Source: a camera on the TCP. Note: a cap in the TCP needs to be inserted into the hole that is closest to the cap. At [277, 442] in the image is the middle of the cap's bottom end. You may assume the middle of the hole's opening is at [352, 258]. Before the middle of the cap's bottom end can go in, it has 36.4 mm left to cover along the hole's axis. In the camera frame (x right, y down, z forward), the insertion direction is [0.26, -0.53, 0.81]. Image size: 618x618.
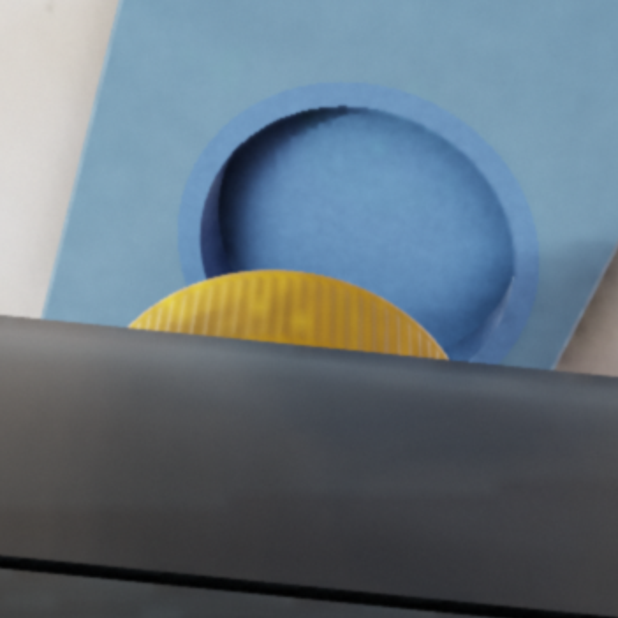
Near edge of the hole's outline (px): [413, 120]
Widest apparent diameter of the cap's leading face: 386 px
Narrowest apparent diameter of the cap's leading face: 322 px
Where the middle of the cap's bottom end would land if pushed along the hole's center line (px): [366, 237]

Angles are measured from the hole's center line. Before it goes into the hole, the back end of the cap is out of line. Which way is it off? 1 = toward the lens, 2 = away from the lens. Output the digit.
1

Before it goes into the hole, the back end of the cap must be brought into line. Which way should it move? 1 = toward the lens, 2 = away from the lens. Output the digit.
2

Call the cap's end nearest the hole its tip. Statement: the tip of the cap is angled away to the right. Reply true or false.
false

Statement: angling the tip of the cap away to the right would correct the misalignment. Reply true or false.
true

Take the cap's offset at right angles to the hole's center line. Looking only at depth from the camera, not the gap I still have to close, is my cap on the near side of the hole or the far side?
It's on the near side.

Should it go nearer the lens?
No
